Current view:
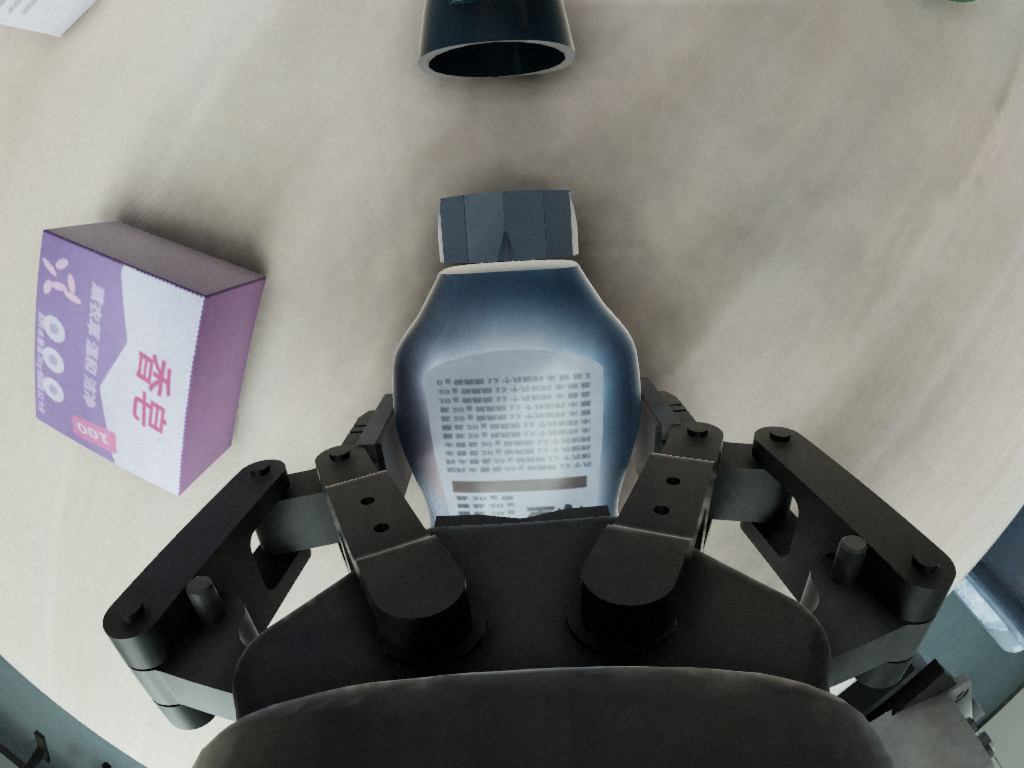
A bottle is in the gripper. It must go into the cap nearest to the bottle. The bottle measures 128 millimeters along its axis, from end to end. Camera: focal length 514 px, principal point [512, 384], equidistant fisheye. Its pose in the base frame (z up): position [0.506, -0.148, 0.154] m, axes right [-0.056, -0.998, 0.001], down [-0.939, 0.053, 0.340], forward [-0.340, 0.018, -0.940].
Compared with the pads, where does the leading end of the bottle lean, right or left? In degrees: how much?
right, 1°
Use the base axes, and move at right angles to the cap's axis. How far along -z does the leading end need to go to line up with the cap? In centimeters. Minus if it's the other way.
0.20
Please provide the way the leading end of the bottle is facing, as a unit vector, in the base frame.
[1.00, 0.00, -0.04]
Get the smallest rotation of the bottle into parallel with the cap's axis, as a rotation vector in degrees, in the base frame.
[0, -3, 0]
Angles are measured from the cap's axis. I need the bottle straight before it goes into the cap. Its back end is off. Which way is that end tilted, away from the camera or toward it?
Toward the camera.
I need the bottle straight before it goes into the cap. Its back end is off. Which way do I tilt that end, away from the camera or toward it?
Away from the camera.
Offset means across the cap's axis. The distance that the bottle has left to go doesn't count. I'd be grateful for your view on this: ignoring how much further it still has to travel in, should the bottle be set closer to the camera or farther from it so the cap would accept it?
farther
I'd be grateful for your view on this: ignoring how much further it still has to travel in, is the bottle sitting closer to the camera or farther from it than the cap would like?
closer
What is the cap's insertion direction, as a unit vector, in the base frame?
[1.00, 0.00, 0.01]
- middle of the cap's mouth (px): [496, 61]
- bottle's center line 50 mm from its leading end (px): [516, 384]
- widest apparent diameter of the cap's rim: 137 px
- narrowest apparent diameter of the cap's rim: 34 px
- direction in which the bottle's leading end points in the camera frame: [-0.06, -0.95, -0.30]
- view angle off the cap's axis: 75°
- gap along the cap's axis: 3.58 cm
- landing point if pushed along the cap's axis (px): [497, 59]
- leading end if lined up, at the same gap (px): [504, 194]
